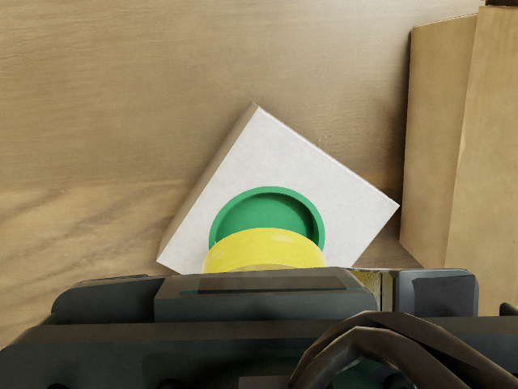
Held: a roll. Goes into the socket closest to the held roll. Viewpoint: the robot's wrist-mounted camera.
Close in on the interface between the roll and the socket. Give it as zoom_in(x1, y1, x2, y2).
zoom_in(160, 140, 400, 380)
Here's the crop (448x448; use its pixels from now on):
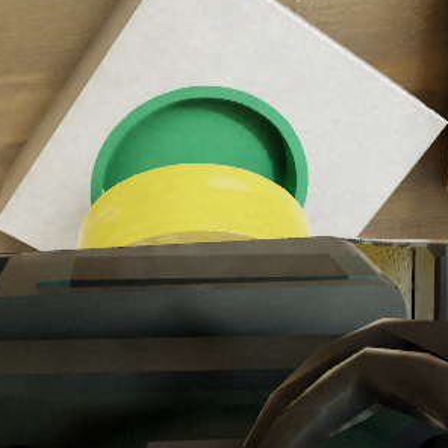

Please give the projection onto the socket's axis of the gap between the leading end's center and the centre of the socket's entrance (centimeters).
3.45 cm

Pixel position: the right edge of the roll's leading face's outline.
[310, 227]

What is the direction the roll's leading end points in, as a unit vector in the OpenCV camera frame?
[-0.02, -0.63, 0.77]

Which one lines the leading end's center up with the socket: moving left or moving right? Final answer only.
Right

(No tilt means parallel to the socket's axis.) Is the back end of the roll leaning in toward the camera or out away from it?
away

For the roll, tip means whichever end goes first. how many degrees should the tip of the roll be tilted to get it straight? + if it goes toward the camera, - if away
-18.2°

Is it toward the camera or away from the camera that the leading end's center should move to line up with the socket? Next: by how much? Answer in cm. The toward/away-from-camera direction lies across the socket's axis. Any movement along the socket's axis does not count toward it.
Away, 0.41 cm

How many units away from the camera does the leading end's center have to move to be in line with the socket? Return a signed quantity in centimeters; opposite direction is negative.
0.41

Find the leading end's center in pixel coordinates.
[195, 245]

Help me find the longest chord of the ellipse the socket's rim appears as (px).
196 px

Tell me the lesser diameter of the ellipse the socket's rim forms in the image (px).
174 px

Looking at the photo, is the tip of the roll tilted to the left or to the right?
To the right.

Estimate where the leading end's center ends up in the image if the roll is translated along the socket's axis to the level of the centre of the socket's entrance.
[178, 182]

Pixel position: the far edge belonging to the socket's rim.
[225, 269]

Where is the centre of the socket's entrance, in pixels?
[201, 189]
